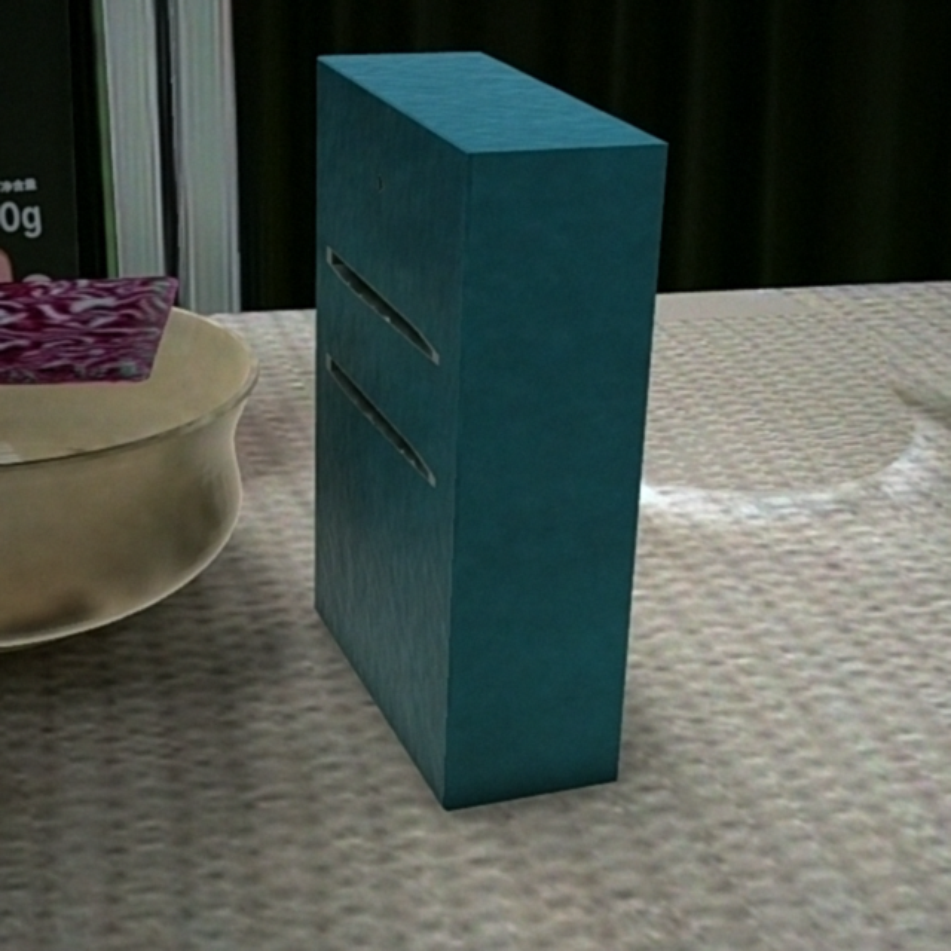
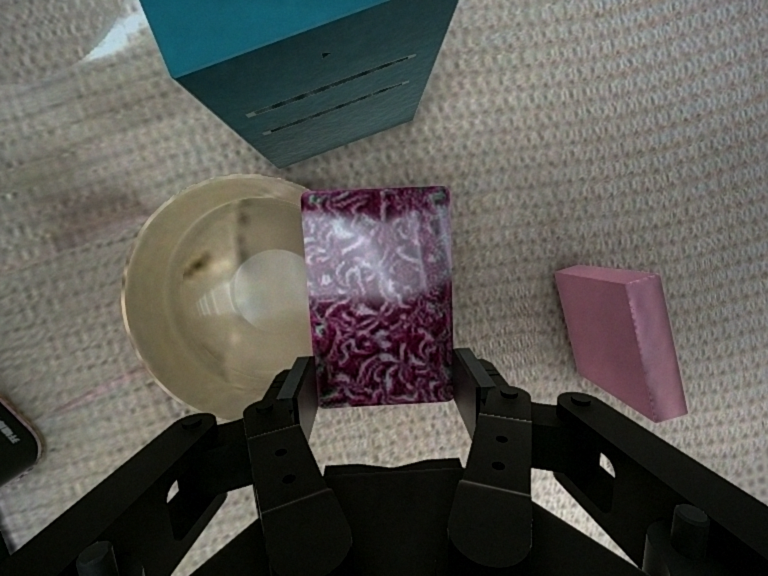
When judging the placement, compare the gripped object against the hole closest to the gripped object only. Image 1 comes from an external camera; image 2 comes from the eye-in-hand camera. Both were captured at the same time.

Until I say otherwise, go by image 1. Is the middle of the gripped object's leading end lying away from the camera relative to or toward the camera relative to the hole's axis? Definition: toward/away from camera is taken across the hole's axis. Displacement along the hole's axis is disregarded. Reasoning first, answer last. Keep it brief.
Image 1: leading end at (165, 325), hole at (378, 304)
Image 2: leading end at (375, 188), hole at (331, 85)
Let g be the gap along the axis, d the offset away from image 1's camera, and s the offset downward in image 1
s ≈ 1.0 mm
In image 1 it looks 37.3 mm out along the axis: 0.95 g + 0.3 d = 37.3
In image 2 it looks 2.4 mm across the axis (right is positive): -0.97 d + 0.26 s = 2.4
Solving: g = 40.0 mm, d = -2.2 mm
Answer: toward

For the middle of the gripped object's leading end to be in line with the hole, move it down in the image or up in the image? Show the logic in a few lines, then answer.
Leading end at (165, 325), hole at (378, 304)
Gap along the axis ≈ 39.8 mm
Pushed straight in, it lands at (382, 309)
Its miss has a component of 5.2 px down in the image
Scale that way ≈ 5.49 px/mm
Offset = 5.2 / 5.49 = 0.9 mm
Answer: up

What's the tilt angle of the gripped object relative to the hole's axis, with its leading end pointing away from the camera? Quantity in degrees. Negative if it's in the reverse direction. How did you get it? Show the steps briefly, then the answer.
If it were straight, the gripped object would be seen about 79° from end-on
It's seen about 96° from end-on
Its rear end leans 96 - 79 = 17° away from the camera, so its leading end points toward the camera
Answer: -17

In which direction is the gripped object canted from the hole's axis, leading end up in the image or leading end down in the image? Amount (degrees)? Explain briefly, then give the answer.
Leading end at (165, 325)
20 mm back along its center line: (49, 326)
If it were straight, that would be at (49, 334)
The difference has a component of 8.5 px up in the image
At about 5.82 px/mm, that's 8.5 / 5.82 = 1.5 mm
Its rear end leans asin(1.5 / 20) = 4° that way, so its leading end points down in the image
Answer: down, 4°
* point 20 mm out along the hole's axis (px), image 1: (272, 312)
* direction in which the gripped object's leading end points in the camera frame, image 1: [1.00, -0.01, 0.06]
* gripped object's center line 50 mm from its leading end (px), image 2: (381, 317)
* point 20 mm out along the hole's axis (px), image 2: (351, 139)
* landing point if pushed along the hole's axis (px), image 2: (337, 83)

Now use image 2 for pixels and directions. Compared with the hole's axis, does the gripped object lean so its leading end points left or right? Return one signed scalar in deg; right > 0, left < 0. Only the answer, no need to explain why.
17
